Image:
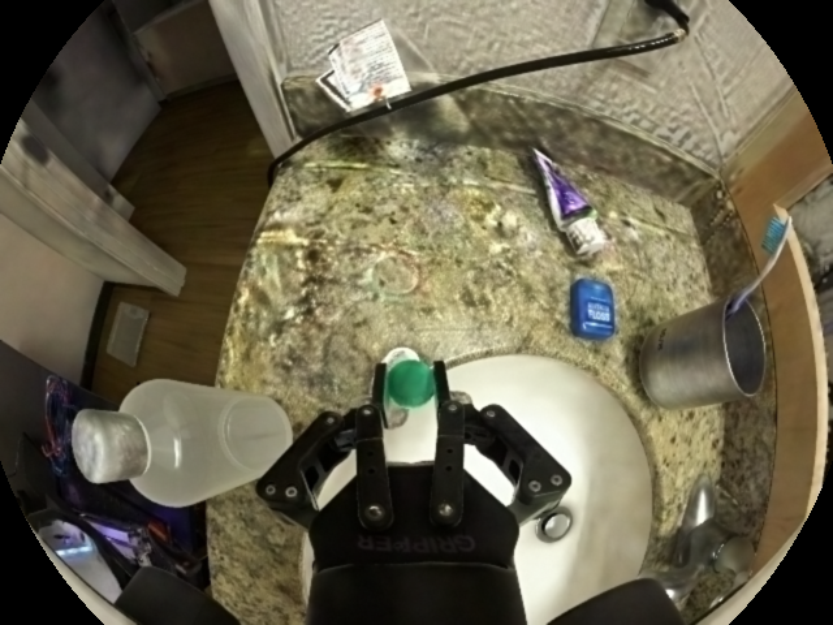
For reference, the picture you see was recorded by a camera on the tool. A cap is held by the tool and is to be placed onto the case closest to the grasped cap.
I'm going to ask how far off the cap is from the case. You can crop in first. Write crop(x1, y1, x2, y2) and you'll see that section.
crop(330, 300, 470, 440)
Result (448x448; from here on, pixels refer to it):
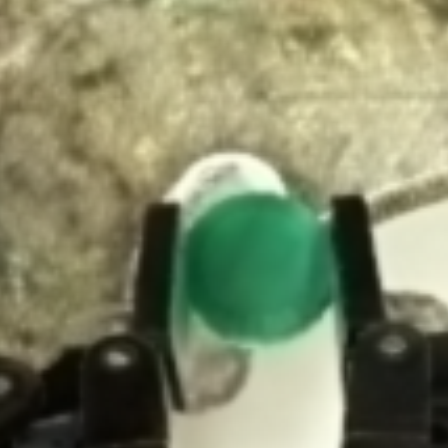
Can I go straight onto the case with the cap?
Not yet. Tilt the cap's upper end 8 degrees toward the bottom of the picture, pivoting on its bottom. Shift the cap 6.2 mm left and 15.3 mm toward the top of the picture. Then push it straight on.
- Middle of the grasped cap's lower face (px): [258, 273]
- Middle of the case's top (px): [230, 211]
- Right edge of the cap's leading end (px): [337, 272]
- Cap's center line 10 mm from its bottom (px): [257, 262]
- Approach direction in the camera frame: [-0.02, 0.30, 0.95]
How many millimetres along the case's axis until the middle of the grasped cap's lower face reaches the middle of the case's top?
Hard to tell when looking along the axis: probably 6 to 29 mm. A side view would help.
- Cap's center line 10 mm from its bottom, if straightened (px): [258, 269]
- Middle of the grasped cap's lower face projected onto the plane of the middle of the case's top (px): [257, 278]
